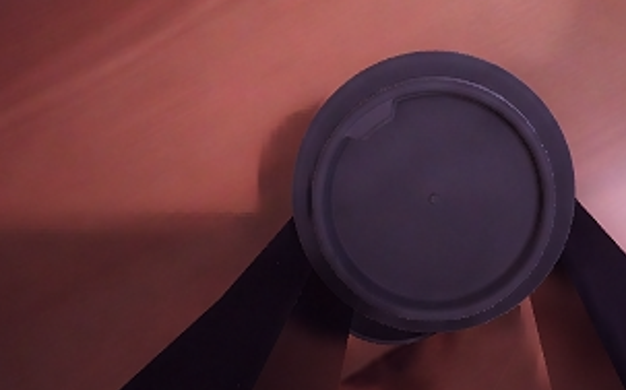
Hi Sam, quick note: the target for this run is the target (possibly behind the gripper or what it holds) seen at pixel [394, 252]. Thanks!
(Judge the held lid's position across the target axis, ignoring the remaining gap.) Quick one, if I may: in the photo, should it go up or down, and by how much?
Down, 11 mm
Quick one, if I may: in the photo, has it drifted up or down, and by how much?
Up, 11 mm
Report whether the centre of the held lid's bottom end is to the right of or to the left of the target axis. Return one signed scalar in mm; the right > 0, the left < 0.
7
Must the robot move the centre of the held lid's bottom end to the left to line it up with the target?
yes
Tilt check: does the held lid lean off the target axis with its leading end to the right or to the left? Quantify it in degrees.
0°
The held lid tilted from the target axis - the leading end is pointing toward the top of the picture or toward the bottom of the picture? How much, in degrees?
up, 11°
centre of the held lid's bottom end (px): [435, 189]
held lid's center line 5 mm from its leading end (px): [434, 196]
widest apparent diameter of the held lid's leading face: 278 px
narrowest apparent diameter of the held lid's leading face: 273 px
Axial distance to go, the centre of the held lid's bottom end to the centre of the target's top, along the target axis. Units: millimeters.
Hard to tell from nearly end-on: roughly 23 to 36 mm. A look from the side would help.
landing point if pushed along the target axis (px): [438, 188]
